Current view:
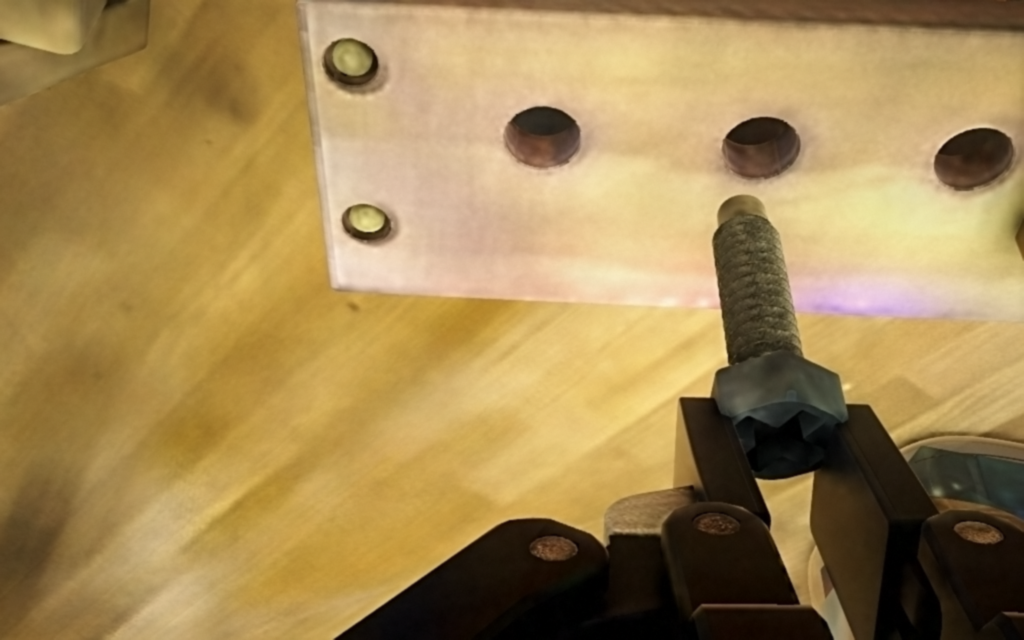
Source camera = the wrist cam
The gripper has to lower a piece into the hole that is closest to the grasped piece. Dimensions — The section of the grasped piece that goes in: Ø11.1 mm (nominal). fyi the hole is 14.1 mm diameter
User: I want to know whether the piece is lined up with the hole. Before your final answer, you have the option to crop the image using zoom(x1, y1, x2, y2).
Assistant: zoom(530, 10, 870, 350)
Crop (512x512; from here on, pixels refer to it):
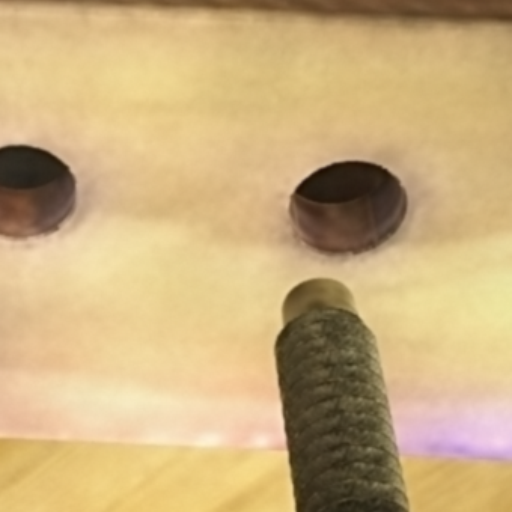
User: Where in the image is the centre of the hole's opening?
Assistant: [346, 209]
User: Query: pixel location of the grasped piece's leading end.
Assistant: [317, 302]
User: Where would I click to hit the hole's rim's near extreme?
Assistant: [339, 163]
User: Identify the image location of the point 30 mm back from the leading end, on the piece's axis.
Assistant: [348, 491]
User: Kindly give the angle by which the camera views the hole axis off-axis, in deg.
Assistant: 38.2°
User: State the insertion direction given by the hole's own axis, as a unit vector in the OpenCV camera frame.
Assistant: [0.04, -0.72, 0.70]
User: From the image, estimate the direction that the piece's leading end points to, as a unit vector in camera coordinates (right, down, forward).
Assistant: [0.03, -0.72, 0.69]
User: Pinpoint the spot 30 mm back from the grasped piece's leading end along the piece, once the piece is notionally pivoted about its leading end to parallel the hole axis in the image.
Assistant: [346, 490]
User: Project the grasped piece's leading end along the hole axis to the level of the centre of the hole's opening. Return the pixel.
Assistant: [301, 200]
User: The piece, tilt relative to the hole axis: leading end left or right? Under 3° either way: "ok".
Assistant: ok
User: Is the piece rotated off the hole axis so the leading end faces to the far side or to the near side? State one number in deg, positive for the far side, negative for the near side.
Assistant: -0.6
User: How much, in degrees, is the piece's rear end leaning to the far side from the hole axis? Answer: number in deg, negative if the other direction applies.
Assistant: 0.6
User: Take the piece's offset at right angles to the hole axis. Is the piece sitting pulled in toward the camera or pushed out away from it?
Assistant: Pulled in toward the camera, 2.7 mm.
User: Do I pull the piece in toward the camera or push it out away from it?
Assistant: Push it out away from the camera, 2.7 mm.
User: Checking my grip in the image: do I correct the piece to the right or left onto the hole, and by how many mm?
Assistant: Right, 5.1 mm
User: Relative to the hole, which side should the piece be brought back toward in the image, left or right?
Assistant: Right
